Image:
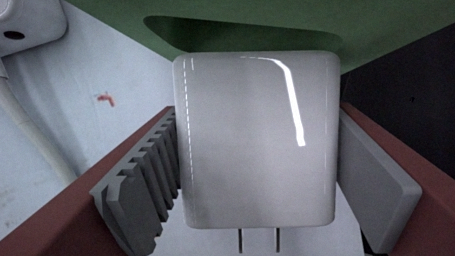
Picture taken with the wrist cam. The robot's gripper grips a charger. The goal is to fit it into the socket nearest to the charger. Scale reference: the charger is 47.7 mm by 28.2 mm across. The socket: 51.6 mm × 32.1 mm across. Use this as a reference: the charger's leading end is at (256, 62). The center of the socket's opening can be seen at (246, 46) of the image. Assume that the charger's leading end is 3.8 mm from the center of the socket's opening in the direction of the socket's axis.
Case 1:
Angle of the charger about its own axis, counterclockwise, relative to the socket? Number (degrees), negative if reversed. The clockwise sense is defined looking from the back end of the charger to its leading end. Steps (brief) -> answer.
Across its leading end, its midline runs from (182, 64) to (329, 61)
Matched to the socket, that would run from (183, 64) to (330, 60)
So it's rolled about 1° clockwise
Answer: -1
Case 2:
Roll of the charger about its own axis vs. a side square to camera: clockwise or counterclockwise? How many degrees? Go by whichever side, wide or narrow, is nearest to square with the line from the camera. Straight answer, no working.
Clockwise, 1°
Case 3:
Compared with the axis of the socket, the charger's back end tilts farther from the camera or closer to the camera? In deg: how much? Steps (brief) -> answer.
If it were straight, the charger would be seen about 77° from end-on
It's seen about 76° from end-on
Its back end leans 77 - 76 = 1° closer to the camera, so its leading end points farther from the camera
Answer: Closer, 1°
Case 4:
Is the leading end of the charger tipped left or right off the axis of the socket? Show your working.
Leading end at (256, 62)
50 mm back along its center line: (258, 212)
If it were straight, that would be at (242, 209)
The difference has a component of 16.1 px right
At about 2.83 px/mm, that's 16.1 / 2.83 = 5.7 mm
Its back end leans asin(5.7 / 50) = 7° that way, so its leading end points left
Answer: Left
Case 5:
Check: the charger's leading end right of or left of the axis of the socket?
Right
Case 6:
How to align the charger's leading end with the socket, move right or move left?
Left
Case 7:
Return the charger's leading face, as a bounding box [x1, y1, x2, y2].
[163, 46, 349, 73]
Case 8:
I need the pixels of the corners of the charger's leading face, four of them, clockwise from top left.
(163, 50), (349, 46), (316, 70), (194, 73)
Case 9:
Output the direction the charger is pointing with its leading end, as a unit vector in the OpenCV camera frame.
[-0.02, -0.99, -0.14]
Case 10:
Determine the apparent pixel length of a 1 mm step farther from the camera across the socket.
1.0
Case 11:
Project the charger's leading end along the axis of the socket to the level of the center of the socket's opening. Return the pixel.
(257, 50)
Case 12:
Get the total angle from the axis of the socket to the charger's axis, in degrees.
7°
